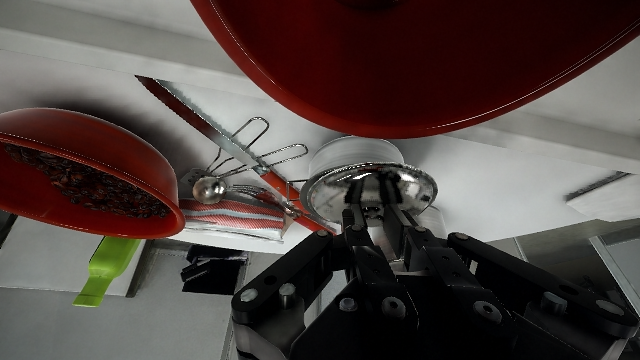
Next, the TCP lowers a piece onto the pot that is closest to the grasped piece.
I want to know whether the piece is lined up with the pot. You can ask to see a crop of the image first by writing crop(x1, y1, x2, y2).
crop(220, 30, 540, 350)
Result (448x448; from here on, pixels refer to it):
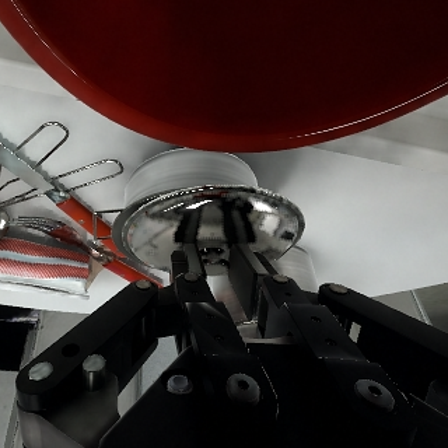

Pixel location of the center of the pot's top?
[192, 240]

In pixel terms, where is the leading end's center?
[209, 237]

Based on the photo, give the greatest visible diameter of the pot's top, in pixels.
168 px

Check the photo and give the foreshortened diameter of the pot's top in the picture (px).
83 px

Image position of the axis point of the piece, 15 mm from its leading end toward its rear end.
[211, 262]

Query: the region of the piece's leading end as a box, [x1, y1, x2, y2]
[122, 182, 304, 271]

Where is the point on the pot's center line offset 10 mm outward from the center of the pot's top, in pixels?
[193, 255]

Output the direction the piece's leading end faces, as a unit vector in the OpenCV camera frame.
[0.03, -0.83, 0.56]

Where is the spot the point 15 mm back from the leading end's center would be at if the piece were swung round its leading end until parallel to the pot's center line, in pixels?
[211, 262]

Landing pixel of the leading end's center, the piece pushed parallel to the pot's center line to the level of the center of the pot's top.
[207, 222]

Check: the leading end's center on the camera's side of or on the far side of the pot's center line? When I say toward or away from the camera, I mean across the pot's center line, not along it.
camera's side

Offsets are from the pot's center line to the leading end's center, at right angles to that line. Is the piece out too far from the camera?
No

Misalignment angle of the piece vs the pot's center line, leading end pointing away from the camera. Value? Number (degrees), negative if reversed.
-0.9

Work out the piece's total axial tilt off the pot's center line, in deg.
1.0°

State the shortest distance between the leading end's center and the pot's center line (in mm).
21.6 mm
